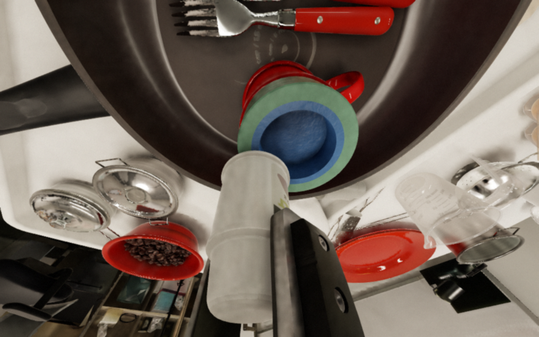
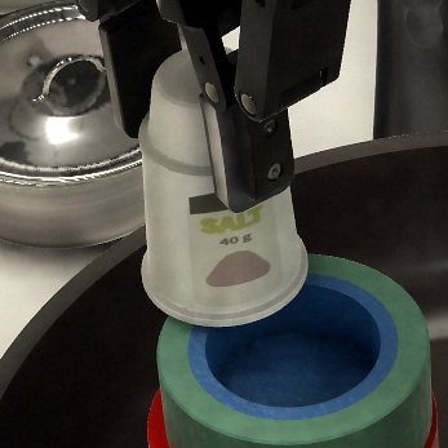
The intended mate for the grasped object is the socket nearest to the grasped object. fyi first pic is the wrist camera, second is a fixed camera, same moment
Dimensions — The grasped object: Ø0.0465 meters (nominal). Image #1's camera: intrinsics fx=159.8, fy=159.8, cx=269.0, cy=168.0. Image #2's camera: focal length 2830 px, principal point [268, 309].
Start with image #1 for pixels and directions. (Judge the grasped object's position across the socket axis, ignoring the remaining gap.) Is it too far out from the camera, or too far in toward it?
Too far out from the camera, 19.5 mm.

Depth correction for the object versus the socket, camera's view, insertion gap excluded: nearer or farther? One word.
nearer

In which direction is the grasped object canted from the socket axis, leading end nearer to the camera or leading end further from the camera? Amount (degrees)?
0 degrees

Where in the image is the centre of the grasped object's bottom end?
[256, 179]

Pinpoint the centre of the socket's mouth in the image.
[297, 149]

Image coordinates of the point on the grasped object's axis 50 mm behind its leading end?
[251, 251]

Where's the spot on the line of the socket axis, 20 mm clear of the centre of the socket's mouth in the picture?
[303, 167]

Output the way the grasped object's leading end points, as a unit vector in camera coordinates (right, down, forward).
[-0.03, -0.58, 0.81]

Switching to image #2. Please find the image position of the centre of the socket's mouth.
[292, 344]

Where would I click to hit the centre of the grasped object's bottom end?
[225, 270]

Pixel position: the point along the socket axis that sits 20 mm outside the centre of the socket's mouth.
[288, 290]

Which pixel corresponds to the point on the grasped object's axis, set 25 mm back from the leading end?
[218, 203]

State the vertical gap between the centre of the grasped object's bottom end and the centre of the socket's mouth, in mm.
1.2 mm

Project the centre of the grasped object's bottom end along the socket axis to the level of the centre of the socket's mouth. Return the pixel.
[225, 273]

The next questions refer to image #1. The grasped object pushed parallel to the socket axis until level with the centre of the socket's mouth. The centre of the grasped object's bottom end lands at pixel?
[256, 178]
